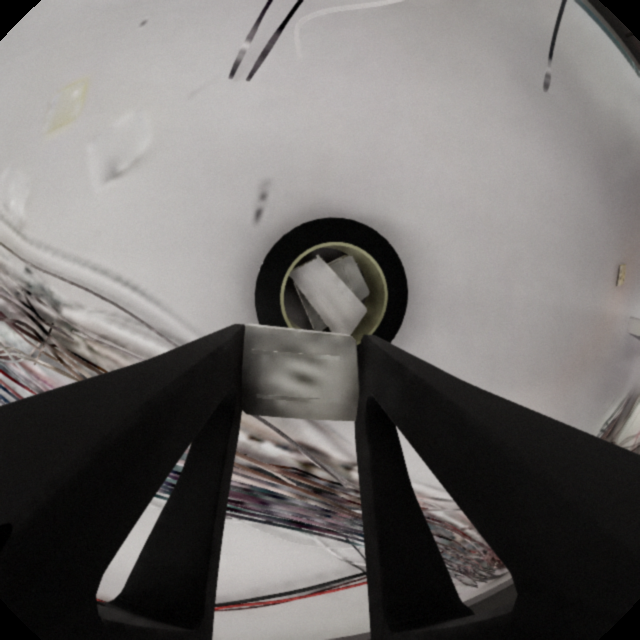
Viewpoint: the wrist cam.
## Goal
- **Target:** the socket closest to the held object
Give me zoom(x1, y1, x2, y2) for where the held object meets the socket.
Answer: zoom(130, 180, 470, 520)
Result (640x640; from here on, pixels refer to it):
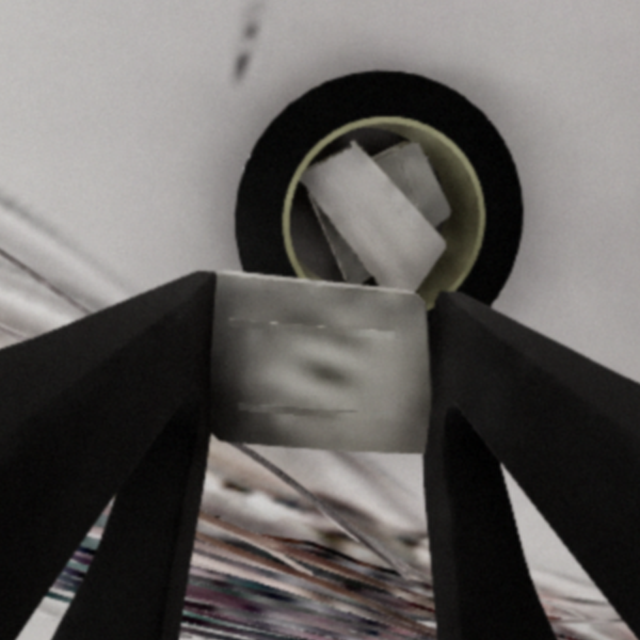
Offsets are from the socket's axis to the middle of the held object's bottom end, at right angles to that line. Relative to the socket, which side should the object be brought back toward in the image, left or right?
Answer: Right
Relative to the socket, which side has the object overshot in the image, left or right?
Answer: Left
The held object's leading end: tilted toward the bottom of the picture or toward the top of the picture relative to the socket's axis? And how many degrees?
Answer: down, 10.6°
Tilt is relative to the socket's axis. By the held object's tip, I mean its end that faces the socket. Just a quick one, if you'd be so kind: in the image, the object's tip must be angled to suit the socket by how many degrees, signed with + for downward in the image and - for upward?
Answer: -10.6°
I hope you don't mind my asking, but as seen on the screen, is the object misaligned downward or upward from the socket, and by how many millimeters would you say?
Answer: Downward, 13.2 mm
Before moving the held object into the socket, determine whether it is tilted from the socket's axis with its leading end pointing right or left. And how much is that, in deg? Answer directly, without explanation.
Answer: right, 5.1°
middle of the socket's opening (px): (388, 222)
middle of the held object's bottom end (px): (322, 355)
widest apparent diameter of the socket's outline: 195 px
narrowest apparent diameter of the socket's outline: 188 px
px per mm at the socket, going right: 5.2
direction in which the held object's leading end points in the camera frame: [-0.09, -0.02, 1.00]
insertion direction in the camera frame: [-0.18, -0.20, 0.96]
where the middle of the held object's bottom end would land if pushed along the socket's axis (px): (301, 294)
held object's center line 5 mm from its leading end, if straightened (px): (326, 370)
